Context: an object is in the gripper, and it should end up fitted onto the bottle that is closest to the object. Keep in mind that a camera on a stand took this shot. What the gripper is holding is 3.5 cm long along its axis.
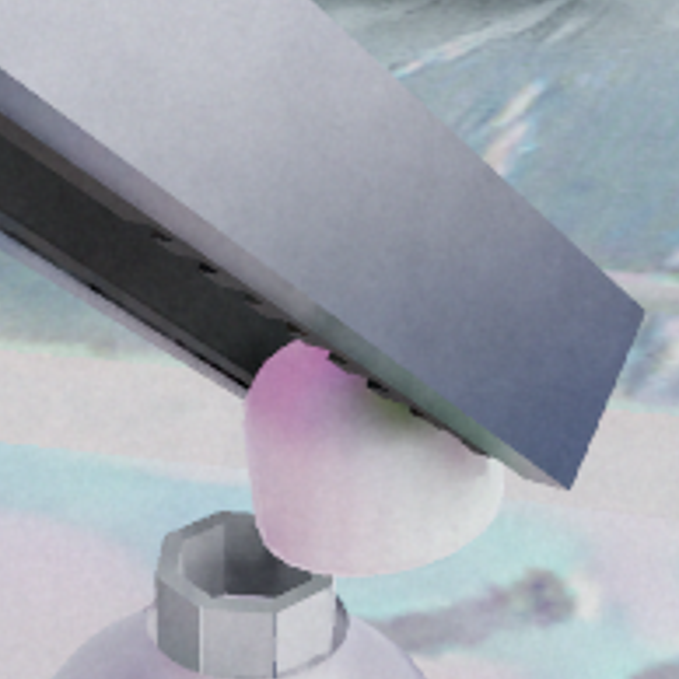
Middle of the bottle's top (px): (245, 560)
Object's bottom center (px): (379, 513)
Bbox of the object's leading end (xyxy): [258, 445, 503, 590]
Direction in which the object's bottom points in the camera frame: [0.17, 0.83, 0.53]
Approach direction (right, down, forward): [0.02, 0.87, 0.50]
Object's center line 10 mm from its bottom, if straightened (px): (385, 384)
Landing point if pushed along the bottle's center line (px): (377, 552)
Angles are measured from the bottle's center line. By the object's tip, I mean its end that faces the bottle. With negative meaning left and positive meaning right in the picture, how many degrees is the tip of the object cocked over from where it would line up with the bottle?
8.4°
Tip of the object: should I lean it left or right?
Left.
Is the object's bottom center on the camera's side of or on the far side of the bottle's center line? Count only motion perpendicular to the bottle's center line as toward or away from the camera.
Far side
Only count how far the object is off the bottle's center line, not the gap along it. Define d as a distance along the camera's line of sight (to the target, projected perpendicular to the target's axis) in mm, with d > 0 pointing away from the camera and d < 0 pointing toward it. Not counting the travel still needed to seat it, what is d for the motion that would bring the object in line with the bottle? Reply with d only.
-1.4
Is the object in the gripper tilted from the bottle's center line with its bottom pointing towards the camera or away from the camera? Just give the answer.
Away
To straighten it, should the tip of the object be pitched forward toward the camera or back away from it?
The tip should be pitched forward toward the camera.
